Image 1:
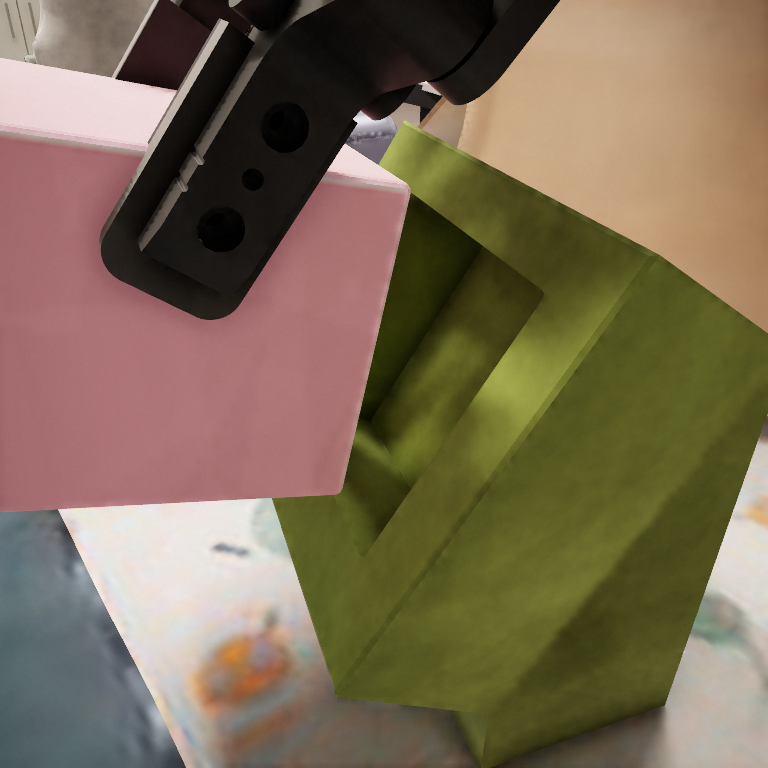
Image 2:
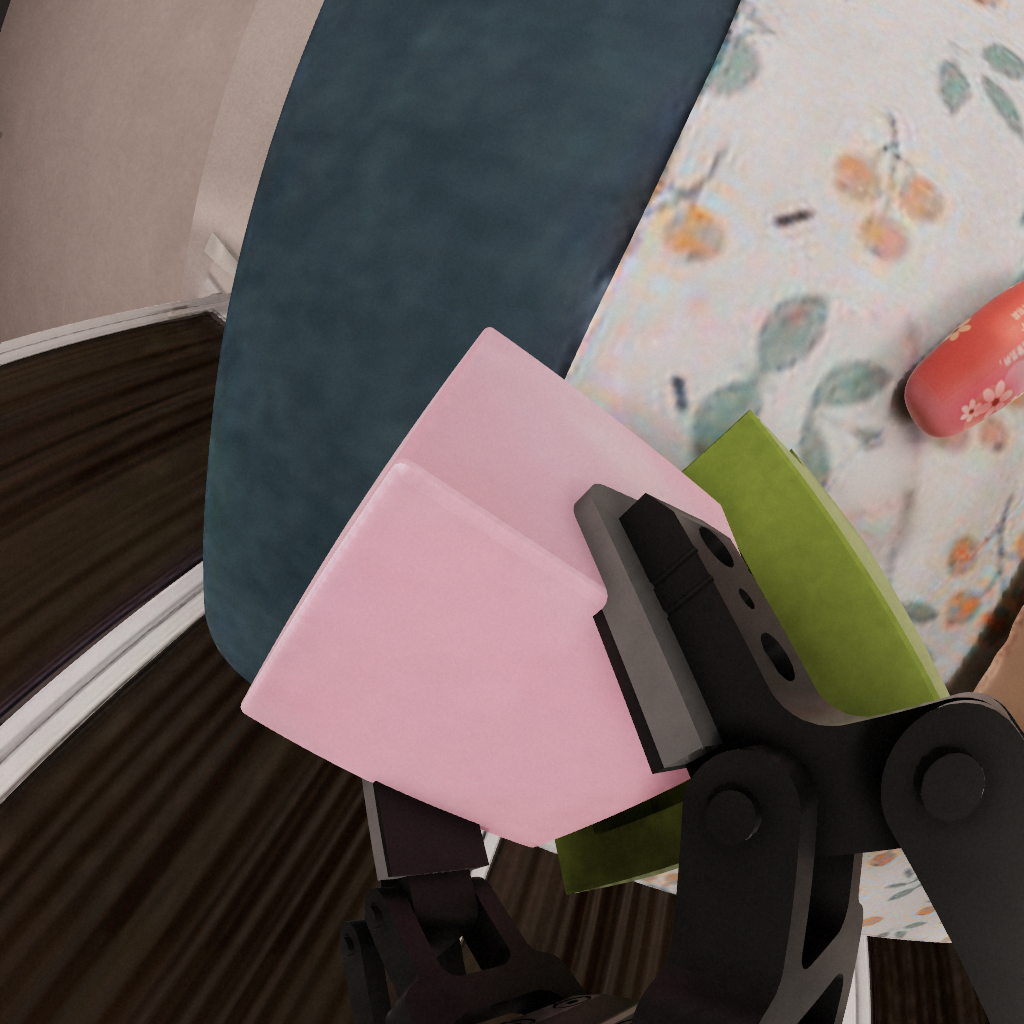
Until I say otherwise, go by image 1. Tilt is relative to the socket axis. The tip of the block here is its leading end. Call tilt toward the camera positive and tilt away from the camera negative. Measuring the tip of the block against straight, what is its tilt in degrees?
+2°

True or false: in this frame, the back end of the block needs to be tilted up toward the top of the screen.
True

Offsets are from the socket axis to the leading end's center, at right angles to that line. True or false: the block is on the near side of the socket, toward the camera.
False

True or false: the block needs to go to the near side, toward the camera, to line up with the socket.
True

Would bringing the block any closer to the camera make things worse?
No

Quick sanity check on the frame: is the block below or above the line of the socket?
Above

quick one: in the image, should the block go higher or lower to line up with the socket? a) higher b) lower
b
